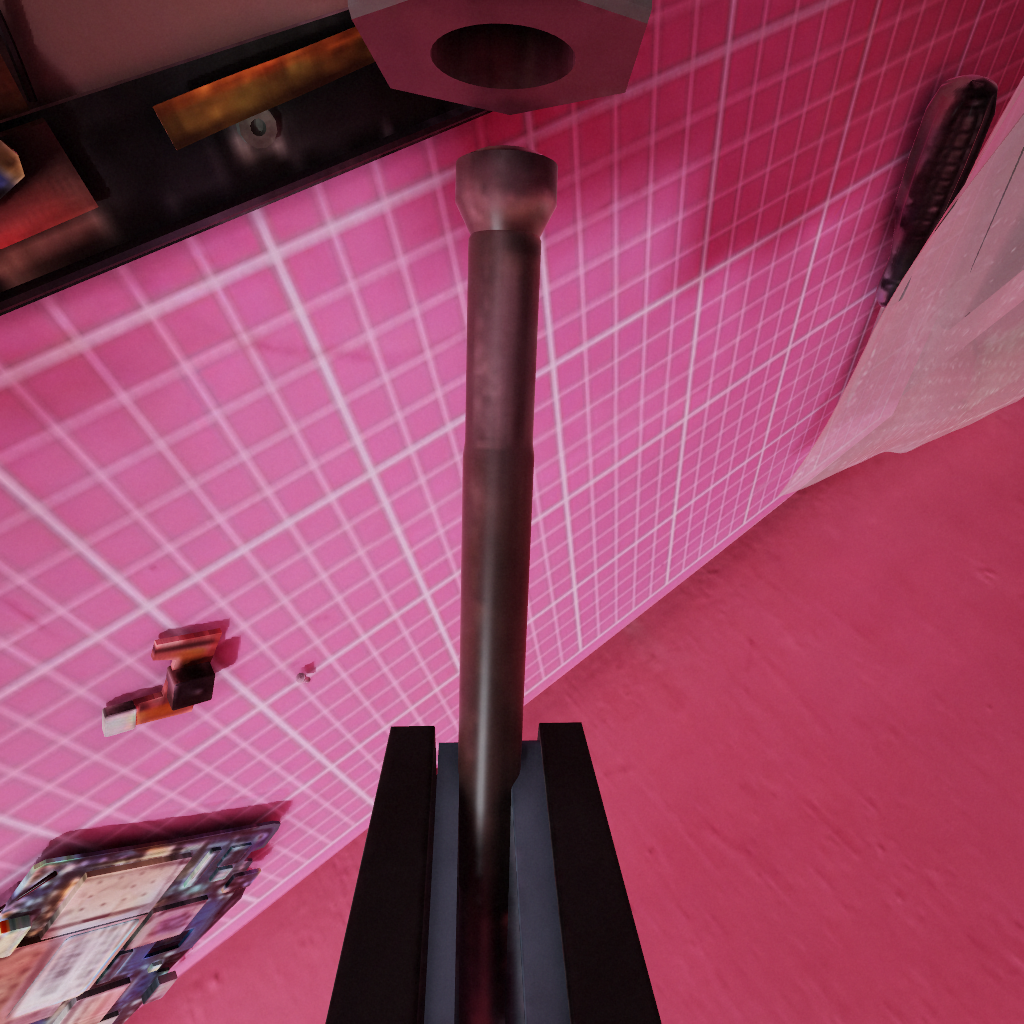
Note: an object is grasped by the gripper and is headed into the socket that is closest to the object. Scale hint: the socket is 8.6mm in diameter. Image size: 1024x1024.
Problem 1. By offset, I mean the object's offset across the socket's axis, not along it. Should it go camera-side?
Yes.

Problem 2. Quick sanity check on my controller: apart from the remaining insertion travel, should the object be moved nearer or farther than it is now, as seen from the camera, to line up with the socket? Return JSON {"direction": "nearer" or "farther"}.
{"direction": "nearer"}
